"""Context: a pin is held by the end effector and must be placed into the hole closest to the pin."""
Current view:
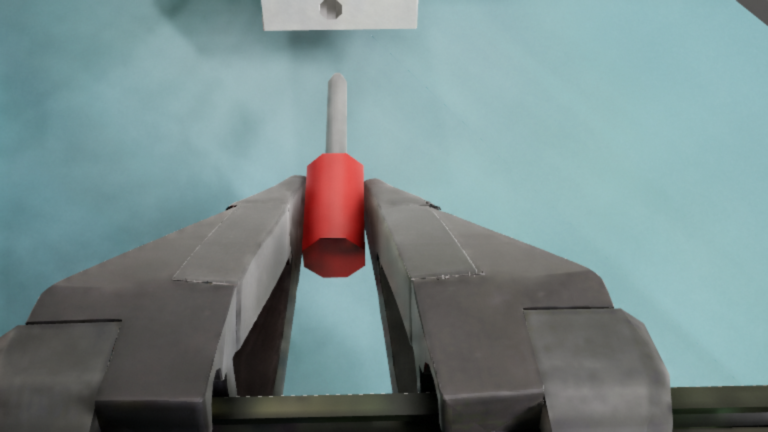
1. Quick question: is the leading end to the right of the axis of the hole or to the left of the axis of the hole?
Right
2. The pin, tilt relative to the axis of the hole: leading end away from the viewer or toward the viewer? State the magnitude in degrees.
Toward, 3 degrees
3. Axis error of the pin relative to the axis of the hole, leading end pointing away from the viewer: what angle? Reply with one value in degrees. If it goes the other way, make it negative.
-3
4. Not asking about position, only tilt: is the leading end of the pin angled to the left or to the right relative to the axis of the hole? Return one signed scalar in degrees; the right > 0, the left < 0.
1
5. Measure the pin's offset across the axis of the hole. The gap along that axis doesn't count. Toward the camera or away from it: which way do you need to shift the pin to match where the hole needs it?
Toward
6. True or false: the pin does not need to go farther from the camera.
True
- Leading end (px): (337, 76)
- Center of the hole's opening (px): (330, 9)
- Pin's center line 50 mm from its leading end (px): (334, 210)
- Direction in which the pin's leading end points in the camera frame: [-0.03, -0.73, 0.68]
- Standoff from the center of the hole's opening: 21.9 mm
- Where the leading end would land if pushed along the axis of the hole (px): (337, 34)
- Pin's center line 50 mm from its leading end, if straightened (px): (337, 202)
